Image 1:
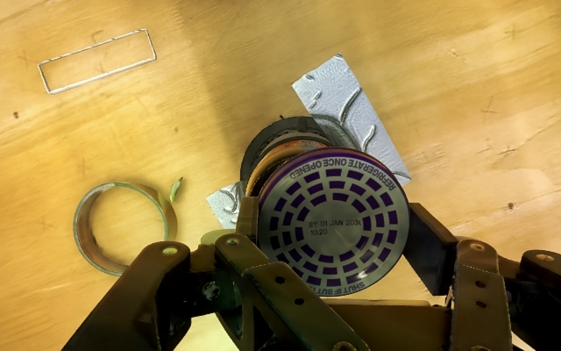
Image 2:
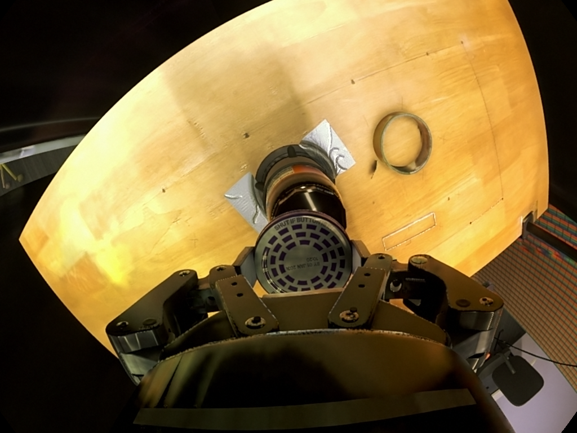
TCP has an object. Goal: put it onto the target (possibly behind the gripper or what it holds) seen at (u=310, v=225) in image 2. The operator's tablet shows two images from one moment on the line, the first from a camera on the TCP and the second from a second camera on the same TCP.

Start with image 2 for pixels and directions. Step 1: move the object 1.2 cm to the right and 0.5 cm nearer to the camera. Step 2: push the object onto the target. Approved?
Not yet. Tilt the object's rear end 3° to the right and 10° further from the camera, pivoting on its leading end. Then make that move, and push it straight on.
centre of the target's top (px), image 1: (303, 215)
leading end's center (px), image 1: (330, 221)
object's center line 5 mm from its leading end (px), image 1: (332, 225)
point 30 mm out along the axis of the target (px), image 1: (304, 231)
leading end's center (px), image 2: (303, 258)
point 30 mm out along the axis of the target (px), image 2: (317, 243)
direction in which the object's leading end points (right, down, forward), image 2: [0.04, -0.22, 0.97]
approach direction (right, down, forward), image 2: [-0.07, -0.37, 0.93]
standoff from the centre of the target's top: 3.6 cm
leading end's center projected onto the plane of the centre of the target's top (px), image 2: (297, 234)
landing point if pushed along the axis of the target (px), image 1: (324, 203)
